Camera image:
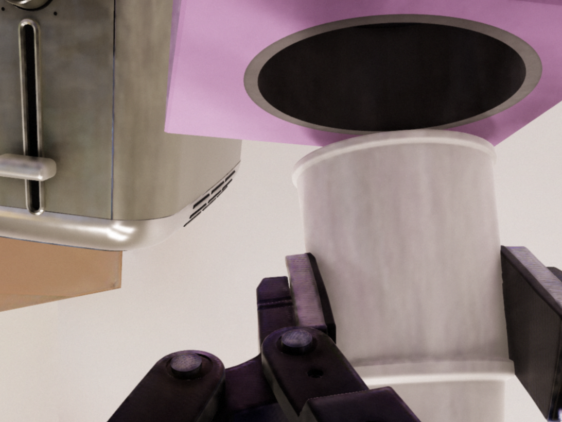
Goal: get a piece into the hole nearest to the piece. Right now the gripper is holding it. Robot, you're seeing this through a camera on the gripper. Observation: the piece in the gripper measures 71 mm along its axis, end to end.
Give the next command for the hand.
Swing the piece's tail end 5° left, pivoting on its leading end. Shift the piece 25.1 mm toward the camera. Then guide it straight in.
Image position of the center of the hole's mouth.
[387, 85]
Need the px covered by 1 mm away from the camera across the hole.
2.1
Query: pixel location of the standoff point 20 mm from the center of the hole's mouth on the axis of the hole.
[387, 181]
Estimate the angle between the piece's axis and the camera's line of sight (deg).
72°
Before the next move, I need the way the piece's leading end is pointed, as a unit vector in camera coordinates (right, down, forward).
[-0.04, -0.97, 0.24]
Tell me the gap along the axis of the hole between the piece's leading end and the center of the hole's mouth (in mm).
8.5 mm
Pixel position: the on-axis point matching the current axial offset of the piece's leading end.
[387, 125]
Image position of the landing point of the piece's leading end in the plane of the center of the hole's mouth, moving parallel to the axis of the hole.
[391, 130]
